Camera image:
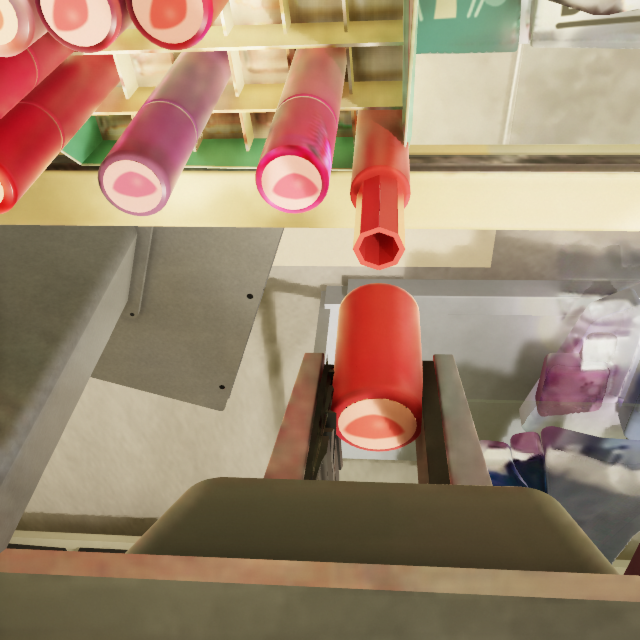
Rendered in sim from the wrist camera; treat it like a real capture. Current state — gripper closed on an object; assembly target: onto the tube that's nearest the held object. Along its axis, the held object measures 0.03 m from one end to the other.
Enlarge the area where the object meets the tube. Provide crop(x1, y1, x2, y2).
crop(230, 110, 610, 490)
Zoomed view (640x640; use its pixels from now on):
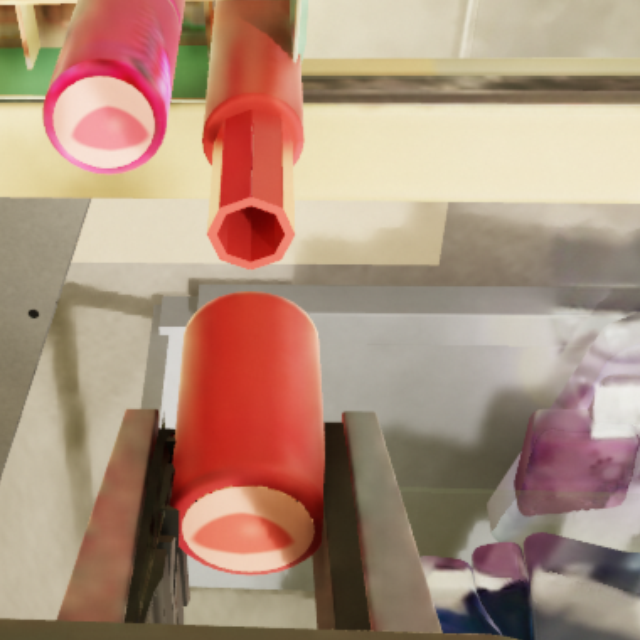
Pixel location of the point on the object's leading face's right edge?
[318, 343]
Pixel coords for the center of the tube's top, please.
[250, 234]
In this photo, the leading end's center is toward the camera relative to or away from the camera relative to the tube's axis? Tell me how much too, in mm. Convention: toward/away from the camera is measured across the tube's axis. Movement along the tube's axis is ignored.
toward, 3 mm
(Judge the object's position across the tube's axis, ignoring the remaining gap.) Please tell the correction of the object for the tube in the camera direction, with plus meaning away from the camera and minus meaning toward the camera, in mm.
+3 mm
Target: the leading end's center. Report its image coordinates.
[250, 342]
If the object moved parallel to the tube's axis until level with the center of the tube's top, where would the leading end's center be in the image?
[253, 214]
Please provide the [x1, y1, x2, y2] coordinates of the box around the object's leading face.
[182, 289, 319, 392]
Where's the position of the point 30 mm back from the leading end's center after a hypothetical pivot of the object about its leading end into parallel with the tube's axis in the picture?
[246, 527]
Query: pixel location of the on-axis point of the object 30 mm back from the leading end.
[247, 529]
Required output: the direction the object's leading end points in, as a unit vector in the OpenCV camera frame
[0.08, -0.66, 0.75]
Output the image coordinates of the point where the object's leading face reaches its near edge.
[251, 289]
